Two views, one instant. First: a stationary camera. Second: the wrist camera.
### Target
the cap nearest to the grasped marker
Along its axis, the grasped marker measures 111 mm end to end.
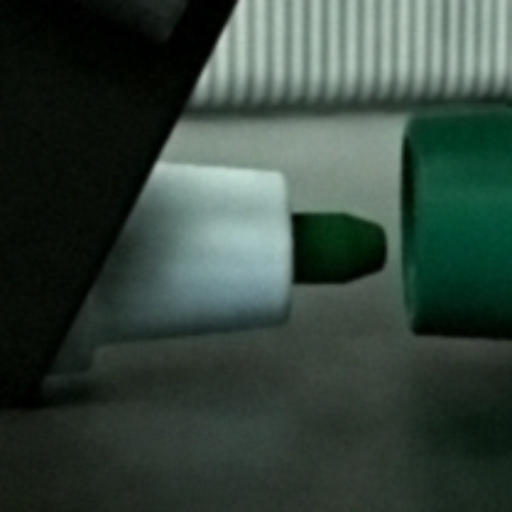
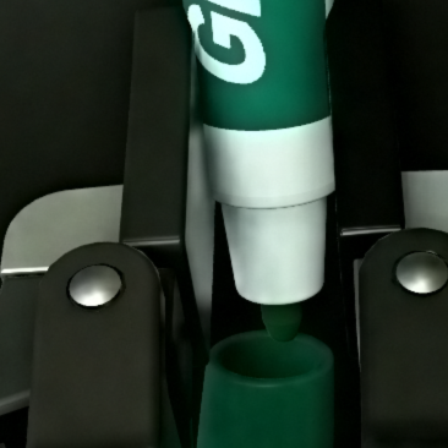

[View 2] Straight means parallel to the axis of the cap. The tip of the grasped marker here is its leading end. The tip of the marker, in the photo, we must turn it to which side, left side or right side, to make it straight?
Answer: left

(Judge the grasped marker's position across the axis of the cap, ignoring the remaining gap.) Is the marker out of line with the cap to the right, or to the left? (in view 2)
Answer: right

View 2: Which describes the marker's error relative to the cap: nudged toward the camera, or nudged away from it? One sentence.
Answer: It's nudged away from the camera.
